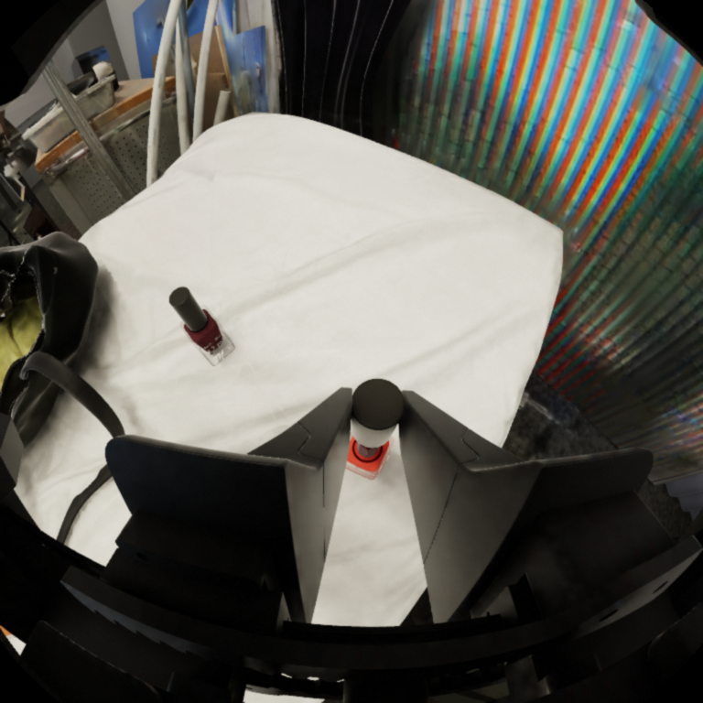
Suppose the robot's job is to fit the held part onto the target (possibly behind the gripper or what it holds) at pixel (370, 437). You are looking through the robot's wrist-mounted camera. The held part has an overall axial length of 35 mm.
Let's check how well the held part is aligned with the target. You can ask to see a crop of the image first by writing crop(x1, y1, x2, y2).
crop(320, 380, 420, 480)
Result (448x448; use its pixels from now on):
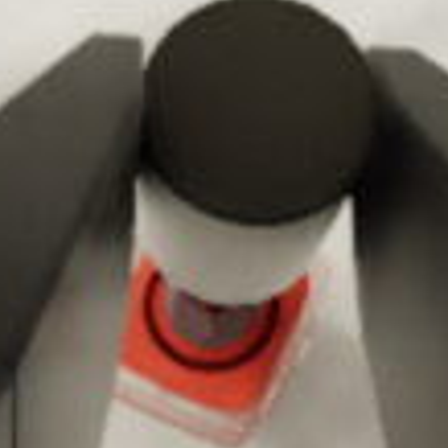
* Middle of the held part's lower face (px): (232, 215)
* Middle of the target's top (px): (223, 259)
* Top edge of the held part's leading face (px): (230, 128)
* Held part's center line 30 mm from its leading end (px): (255, 123)
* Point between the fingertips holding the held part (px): (228, 105)
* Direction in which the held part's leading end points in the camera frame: [0.01, 0.45, 0.89]
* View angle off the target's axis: 11.9°

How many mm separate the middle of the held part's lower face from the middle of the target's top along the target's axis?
Hard to tell when looking along the axis: probably 23 to 40 mm. A side view would help.
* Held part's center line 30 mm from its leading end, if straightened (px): (256, 120)
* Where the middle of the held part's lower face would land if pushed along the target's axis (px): (216, 278)

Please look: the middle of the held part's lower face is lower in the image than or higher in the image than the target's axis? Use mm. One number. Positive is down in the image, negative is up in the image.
2

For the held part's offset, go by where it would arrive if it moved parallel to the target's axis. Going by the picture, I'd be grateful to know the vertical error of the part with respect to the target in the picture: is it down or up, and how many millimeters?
Down, 2 mm

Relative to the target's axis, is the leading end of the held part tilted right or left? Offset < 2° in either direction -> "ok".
ok
